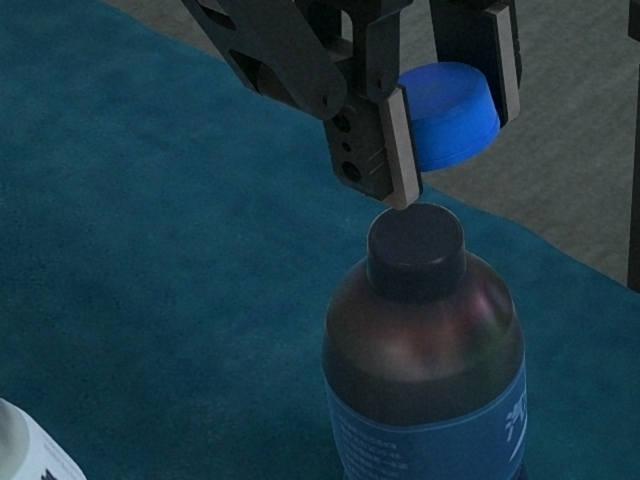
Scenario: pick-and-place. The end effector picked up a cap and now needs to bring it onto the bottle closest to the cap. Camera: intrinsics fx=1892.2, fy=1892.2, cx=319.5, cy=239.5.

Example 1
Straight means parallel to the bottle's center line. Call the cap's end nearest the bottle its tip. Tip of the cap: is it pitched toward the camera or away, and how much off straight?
Toward, 12°

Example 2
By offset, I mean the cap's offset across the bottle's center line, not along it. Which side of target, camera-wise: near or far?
Near.

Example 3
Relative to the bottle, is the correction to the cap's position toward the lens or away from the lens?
Away from the lens

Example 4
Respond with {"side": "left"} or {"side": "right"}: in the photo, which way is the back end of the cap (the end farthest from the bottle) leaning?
{"side": "left"}

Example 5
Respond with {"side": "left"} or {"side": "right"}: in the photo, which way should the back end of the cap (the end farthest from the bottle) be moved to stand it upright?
{"side": "right"}

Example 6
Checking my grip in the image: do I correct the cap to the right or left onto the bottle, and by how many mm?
Left, 7 mm

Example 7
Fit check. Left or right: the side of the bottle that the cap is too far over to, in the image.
Right

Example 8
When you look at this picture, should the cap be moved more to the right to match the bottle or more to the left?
left
